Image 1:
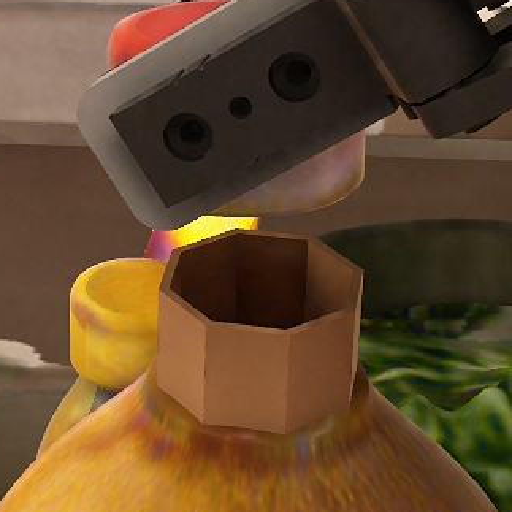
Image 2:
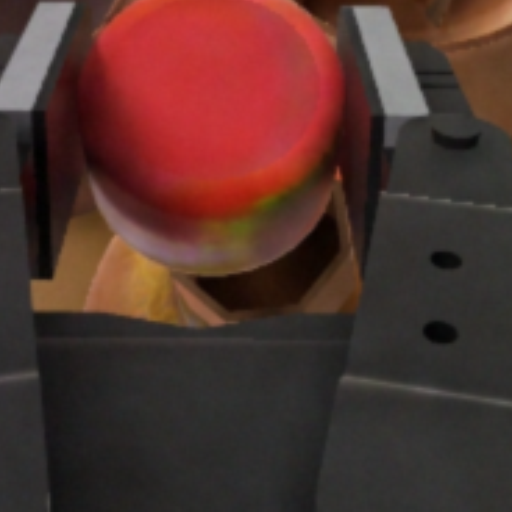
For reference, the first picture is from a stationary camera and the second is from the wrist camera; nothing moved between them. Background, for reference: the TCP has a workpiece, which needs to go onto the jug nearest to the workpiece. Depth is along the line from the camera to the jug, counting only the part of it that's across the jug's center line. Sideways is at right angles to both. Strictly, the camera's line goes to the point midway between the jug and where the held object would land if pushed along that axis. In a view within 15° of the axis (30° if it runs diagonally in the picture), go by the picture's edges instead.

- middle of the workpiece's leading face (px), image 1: (234, 176)
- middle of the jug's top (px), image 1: (262, 278)
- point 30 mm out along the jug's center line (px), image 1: (268, 94)
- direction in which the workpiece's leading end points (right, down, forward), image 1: [0.02, 0.96, 0.29]
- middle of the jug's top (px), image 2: (257, 227)
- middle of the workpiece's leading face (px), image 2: (213, 159)
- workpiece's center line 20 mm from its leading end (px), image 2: (213, 89)
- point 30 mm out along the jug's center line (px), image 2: (225, 147)
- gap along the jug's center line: 18 mm
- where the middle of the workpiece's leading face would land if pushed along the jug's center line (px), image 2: (233, 206)
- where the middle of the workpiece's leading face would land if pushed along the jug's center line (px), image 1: (230, 288)
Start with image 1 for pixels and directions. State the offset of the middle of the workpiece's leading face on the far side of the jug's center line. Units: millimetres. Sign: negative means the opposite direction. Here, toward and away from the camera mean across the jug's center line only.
-3
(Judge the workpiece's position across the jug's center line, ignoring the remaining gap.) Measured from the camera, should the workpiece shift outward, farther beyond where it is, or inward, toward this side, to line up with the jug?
Outward
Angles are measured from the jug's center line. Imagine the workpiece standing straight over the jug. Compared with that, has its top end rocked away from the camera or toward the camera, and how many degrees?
Away from the camera, 10 degrees.
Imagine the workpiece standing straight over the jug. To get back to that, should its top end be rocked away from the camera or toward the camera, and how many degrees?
Toward the camera, 10 degrees.
